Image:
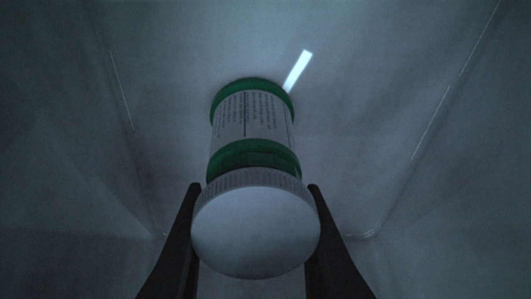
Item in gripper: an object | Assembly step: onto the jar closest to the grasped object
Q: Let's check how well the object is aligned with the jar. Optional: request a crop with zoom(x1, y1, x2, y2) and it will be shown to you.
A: zoom(190, 90, 380, 280)
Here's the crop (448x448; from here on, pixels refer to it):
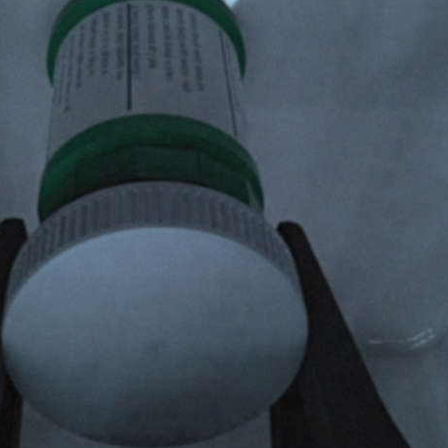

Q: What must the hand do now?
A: Swing the object's tail end 13° away from the camera, pivoting on its leading end. Move the object 1.7 mm away from the camera. Then push it straight on.

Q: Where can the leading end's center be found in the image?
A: (154, 301)

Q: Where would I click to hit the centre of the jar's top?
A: (152, 256)

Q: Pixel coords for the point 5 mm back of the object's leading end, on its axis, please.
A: (155, 327)

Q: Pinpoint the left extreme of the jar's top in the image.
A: (36, 260)

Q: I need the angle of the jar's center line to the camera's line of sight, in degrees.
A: 53

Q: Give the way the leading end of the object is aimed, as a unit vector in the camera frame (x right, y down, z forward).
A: [-0.05, -0.51, 0.86]

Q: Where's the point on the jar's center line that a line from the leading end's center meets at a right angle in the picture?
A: (154, 308)

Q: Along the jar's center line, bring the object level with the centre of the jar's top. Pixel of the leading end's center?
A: (152, 249)
